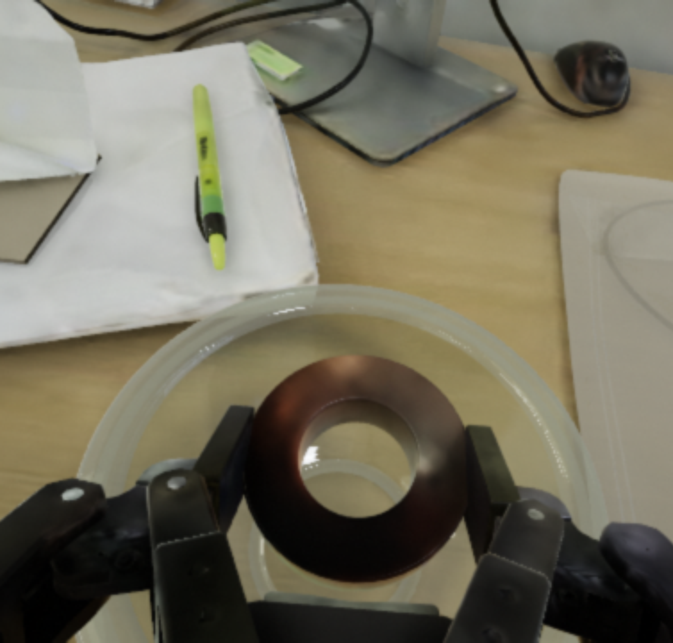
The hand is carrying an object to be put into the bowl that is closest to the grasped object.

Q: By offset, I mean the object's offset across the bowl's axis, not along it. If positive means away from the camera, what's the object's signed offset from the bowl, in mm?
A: -6.2 mm
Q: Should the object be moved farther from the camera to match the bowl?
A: Yes
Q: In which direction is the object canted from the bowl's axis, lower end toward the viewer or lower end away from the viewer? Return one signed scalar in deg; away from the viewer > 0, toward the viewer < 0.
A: 6
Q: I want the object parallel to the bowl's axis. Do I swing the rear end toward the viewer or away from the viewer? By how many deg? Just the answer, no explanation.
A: Away, 6°
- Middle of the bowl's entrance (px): (351, 472)
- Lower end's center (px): (355, 474)
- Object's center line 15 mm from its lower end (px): (357, 458)
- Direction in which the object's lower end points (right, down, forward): [-0.06, 0.55, 0.83]
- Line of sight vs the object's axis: 17°
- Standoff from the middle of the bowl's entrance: 13.3 mm
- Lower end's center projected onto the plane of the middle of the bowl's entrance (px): (352, 491)
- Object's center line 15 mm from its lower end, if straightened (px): (360, 453)
